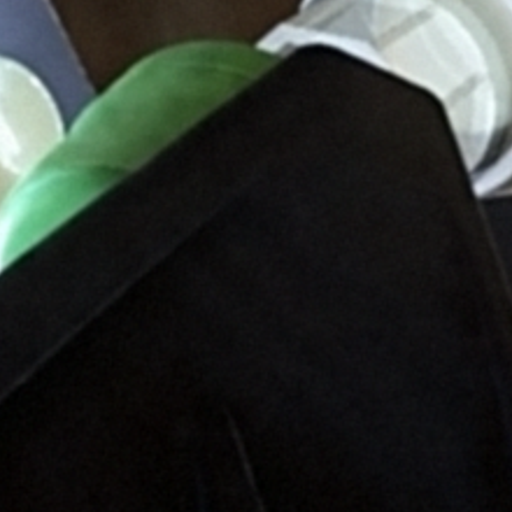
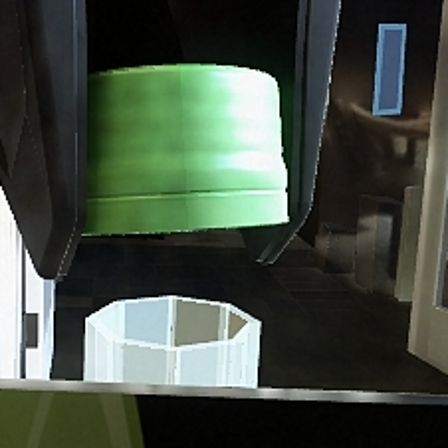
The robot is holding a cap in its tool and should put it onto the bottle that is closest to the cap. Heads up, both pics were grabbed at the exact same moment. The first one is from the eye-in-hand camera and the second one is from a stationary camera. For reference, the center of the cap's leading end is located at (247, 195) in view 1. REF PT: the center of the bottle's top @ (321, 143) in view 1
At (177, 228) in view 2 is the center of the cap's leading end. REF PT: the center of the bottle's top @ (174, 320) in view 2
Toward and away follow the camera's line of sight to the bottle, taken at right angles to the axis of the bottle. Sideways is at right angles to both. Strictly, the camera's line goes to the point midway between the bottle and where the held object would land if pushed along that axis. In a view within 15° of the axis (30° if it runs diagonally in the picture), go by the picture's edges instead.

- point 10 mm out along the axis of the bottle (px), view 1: (256, 191)
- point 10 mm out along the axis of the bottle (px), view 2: (177, 237)
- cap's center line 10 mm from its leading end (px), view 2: (172, 141)
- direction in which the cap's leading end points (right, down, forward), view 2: [0.05, 1.00, 0.02]
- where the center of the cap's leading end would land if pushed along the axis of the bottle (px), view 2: (173, 320)
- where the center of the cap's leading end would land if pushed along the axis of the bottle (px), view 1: (321, 141)
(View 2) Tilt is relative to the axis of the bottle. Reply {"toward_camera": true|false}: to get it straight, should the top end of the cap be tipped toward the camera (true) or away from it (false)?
{"toward_camera": true}
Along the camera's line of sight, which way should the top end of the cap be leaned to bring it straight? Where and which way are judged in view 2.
Toward the camera
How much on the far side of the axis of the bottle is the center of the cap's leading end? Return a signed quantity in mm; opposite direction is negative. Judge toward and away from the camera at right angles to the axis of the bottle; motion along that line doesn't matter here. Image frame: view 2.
-0.2
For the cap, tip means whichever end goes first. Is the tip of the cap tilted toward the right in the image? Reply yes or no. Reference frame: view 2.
yes
